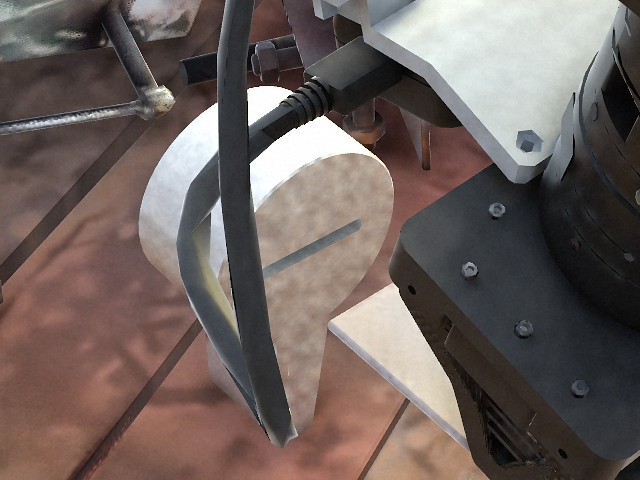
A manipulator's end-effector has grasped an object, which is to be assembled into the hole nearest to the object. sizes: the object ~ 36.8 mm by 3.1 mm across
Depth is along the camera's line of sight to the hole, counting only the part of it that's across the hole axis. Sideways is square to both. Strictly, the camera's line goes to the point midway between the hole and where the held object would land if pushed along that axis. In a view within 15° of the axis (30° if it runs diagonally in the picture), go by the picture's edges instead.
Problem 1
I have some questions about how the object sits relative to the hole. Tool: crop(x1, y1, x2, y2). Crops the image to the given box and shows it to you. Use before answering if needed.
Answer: crop(190, 100, 520, 430)
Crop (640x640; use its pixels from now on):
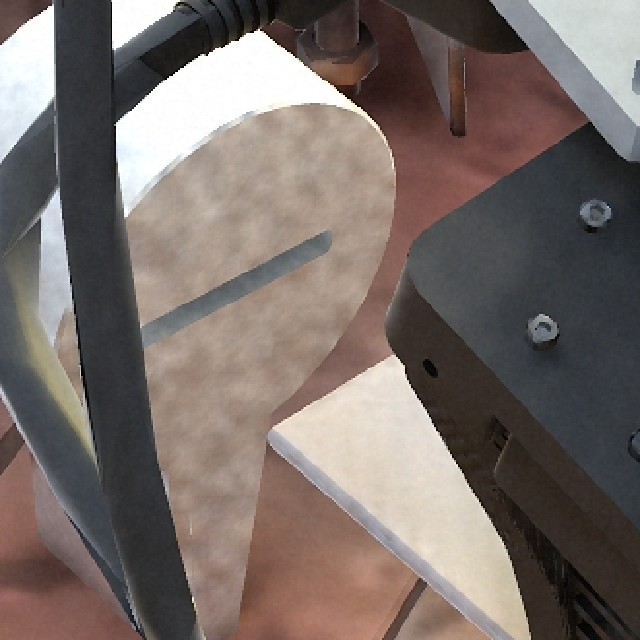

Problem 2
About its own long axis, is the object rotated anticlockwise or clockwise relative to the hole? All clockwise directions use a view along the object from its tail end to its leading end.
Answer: anticlockwise

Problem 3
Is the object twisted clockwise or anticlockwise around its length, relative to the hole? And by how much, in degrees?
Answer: 4° anticlockwise

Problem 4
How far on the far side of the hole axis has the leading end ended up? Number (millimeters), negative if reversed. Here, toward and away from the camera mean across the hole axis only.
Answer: 5.0

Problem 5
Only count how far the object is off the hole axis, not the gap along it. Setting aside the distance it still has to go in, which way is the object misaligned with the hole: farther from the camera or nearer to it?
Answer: Farther
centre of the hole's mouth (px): (229, 292)
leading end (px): (367, 375)
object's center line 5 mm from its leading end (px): (390, 395)
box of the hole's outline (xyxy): [123, 226, 333, 359]
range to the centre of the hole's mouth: 52.5 cm
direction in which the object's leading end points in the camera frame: [-0.63, -0.53, 0.56]
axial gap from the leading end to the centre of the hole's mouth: 23.2 mm
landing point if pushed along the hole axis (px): (260, 286)
